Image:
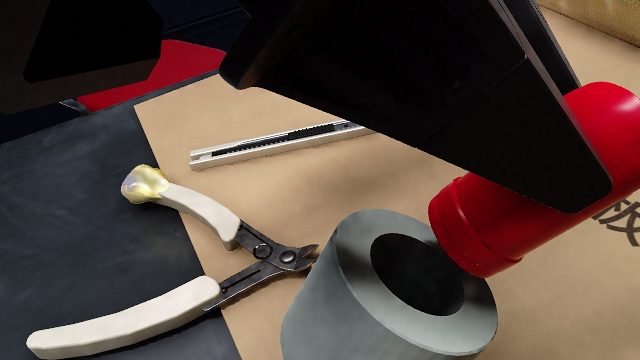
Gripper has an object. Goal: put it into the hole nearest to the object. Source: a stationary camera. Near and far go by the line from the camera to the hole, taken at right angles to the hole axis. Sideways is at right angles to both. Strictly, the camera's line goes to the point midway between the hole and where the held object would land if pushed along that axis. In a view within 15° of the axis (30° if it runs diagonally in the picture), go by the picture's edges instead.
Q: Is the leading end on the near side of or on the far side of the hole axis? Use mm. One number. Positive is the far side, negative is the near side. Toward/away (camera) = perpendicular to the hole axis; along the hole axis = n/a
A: 8.6
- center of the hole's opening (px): (417, 271)
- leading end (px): (461, 236)
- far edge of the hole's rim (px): (435, 250)
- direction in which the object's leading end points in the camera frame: [-0.58, 0.57, 0.57]
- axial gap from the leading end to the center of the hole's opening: 12.4 mm
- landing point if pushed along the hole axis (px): (437, 266)
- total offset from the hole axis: 9.2 mm
